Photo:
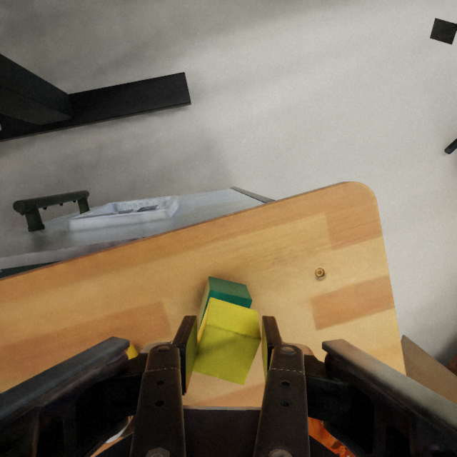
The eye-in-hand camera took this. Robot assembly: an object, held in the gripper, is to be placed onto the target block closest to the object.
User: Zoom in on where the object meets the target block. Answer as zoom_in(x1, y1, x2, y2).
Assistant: zoom_in(170, 260, 300, 390)
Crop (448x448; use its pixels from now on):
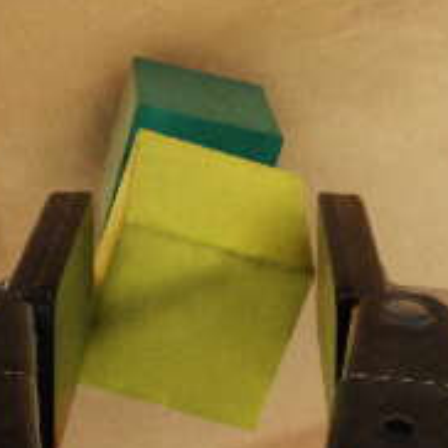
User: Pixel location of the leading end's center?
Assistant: (195,222)
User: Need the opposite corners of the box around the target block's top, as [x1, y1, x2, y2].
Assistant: [97, 103, 286, 277]
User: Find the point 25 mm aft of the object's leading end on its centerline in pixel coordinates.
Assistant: (191,313)
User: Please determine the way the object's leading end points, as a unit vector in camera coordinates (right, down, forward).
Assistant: [0.02, -0.24, 0.97]
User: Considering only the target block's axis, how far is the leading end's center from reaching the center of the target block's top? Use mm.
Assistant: 18 mm
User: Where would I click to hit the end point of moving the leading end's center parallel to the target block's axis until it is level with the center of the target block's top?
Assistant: (187,177)
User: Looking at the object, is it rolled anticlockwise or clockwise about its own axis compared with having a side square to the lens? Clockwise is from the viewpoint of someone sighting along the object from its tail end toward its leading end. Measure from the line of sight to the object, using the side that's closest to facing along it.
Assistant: Clockwise
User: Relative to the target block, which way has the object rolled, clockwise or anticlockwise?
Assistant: Clockwise
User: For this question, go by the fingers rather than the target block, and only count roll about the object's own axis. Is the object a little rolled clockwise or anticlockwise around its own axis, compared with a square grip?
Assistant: Clockwise
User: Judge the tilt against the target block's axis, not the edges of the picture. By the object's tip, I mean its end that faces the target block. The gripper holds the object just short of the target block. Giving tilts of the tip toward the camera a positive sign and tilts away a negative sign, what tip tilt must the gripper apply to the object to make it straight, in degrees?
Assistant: -3°
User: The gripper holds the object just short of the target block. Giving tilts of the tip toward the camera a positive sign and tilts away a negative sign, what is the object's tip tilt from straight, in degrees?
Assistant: +3°
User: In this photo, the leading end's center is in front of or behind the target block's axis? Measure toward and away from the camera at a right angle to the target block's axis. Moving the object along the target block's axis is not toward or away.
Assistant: In front
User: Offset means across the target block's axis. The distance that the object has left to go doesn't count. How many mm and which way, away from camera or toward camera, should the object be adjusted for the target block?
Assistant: 3 mm away from the camera.
